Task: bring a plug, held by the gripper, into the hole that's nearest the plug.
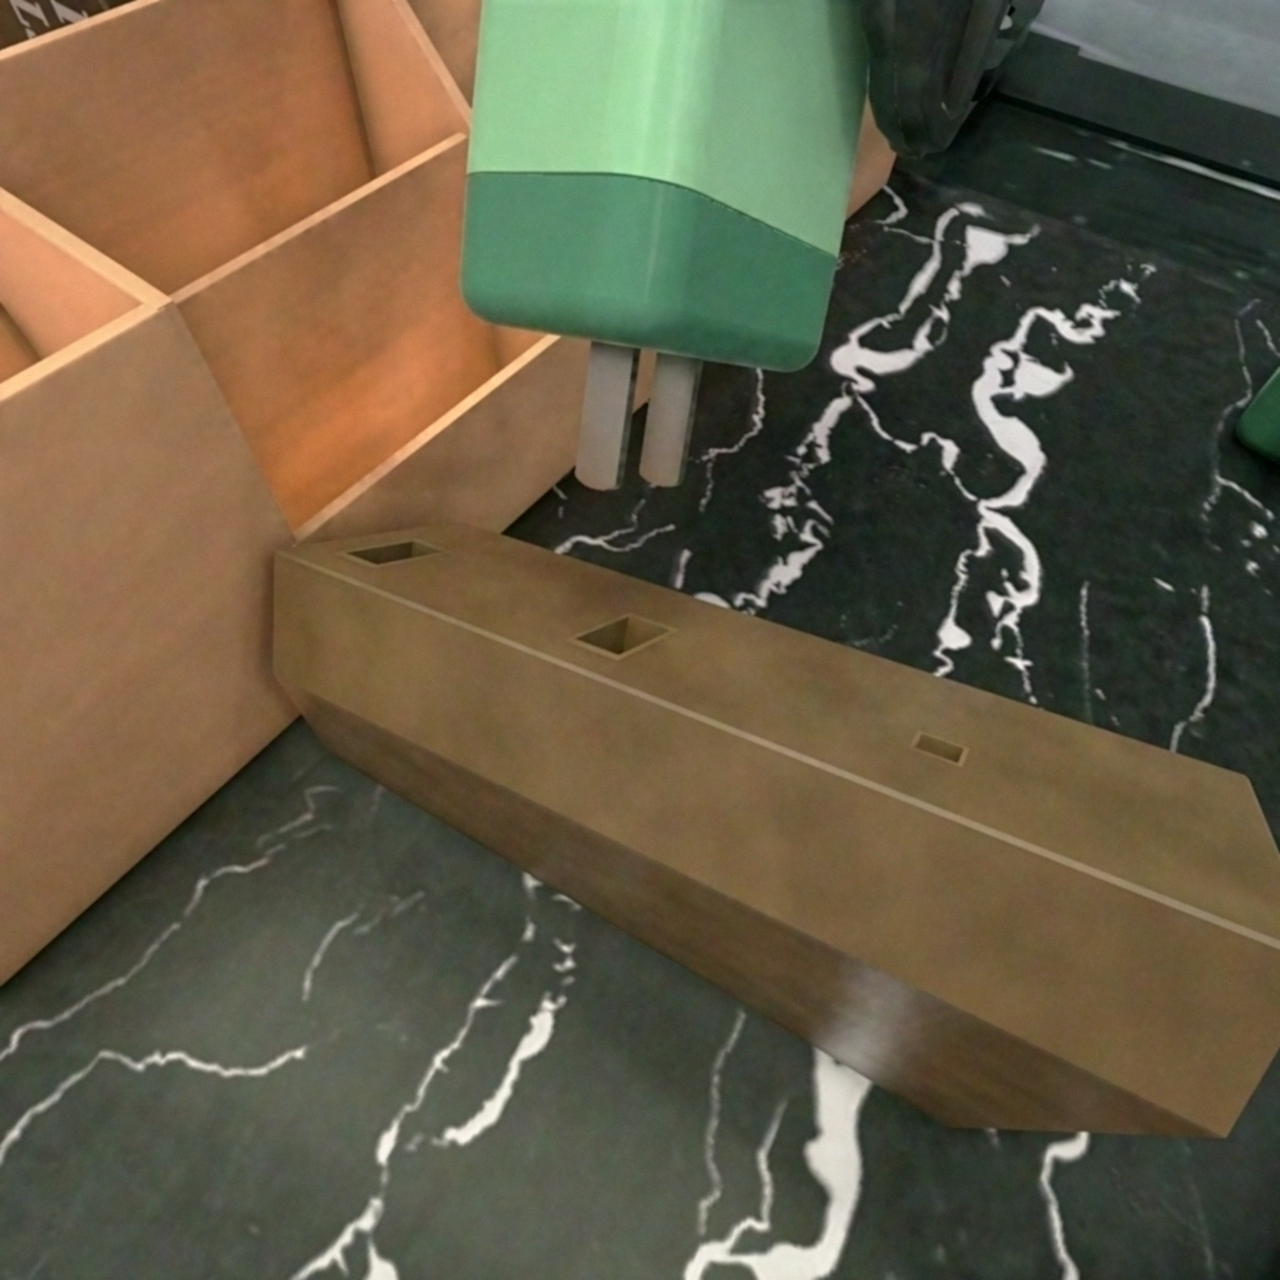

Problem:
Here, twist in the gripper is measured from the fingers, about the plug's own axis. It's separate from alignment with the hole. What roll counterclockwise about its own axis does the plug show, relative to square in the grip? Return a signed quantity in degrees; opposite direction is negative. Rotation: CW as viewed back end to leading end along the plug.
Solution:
-6
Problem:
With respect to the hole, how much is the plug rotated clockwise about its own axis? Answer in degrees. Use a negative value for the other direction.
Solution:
8
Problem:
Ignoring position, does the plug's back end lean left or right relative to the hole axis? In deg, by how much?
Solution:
left, 1°
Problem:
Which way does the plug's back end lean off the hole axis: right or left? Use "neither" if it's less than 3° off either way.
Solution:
neither
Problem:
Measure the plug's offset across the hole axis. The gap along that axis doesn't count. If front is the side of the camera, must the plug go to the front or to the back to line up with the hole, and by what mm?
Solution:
To the back, 8.3 mm.
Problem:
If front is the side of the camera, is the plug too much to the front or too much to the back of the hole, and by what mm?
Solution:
Too much to the front, 8.3 mm.
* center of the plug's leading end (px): (630, 486)
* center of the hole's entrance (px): (624, 634)
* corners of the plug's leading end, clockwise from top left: (572, 483), (643, 480), (682, 490), (614, 494)
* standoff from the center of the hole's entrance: 22.2 mm
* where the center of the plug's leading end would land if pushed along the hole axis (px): (602, 652)
